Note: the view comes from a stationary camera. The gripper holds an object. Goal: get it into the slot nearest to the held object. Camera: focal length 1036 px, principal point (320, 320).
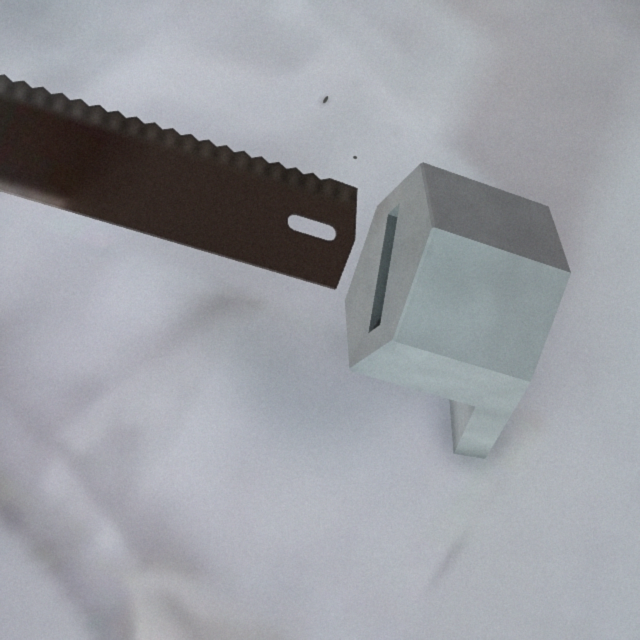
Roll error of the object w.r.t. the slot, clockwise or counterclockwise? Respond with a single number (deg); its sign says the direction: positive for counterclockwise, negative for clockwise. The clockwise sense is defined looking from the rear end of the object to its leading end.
-4

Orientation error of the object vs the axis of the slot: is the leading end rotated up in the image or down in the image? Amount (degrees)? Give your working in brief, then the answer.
Leading end at (354, 240)
50 mm back along its center line: (144, 176)
If it were straight, that would be at (145, 173)
The difference has a component of 3.1 px down in the image
At about 4.55 px/mm, that's 3.1 / 4.55 = 0.7 mm
Its rear end leans asin(0.7 / 50) = 1° that way, so its leading end points up in the image
Answer: 1° up

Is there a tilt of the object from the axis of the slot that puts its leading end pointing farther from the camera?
no
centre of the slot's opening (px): (384, 267)
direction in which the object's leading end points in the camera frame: [0.94, 0.27, 0.22]
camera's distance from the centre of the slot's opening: 24.4 cm
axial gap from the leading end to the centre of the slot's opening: 9.0 mm
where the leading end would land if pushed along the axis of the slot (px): (389, 252)
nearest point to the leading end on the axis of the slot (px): (349, 256)
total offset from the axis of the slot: 3.8 mm
